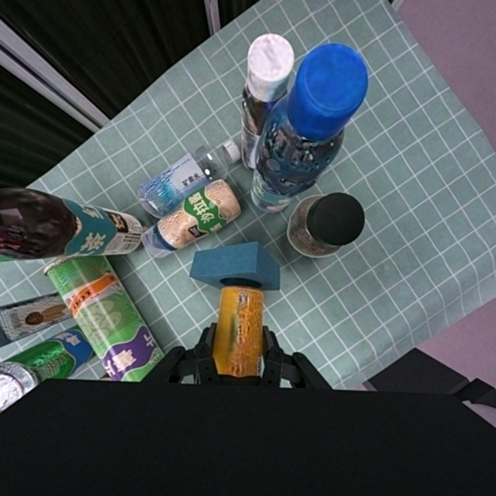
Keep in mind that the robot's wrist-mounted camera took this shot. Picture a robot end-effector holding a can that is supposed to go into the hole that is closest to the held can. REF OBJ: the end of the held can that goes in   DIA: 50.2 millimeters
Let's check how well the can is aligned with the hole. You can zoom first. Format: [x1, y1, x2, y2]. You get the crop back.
[160, 230, 330, 400]
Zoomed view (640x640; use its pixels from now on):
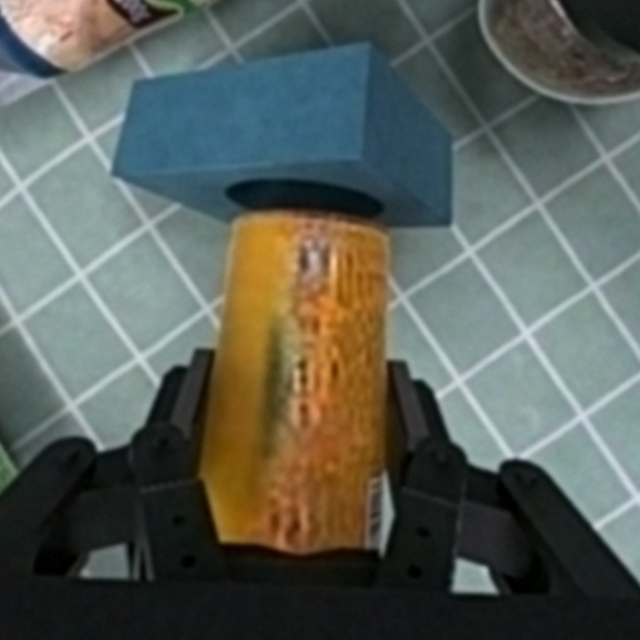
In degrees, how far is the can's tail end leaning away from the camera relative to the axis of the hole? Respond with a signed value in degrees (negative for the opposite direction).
0.9
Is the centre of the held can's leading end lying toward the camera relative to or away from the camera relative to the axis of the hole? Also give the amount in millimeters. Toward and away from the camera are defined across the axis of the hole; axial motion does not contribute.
Unclear from this view: somewhere between 8.0 mm toward and 3.0 mm away. I'd look again from closer, or from another side.
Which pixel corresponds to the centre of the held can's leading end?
(311, 227)
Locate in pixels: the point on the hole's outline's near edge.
(306, 180)
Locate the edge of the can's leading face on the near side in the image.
(314, 210)
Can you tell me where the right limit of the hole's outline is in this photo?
(384, 210)
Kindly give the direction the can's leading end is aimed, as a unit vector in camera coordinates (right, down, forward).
[0.07, -0.90, 0.43]
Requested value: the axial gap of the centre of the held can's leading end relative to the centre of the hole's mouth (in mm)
7.9 mm
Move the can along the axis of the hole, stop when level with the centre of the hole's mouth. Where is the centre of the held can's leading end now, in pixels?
(314, 203)
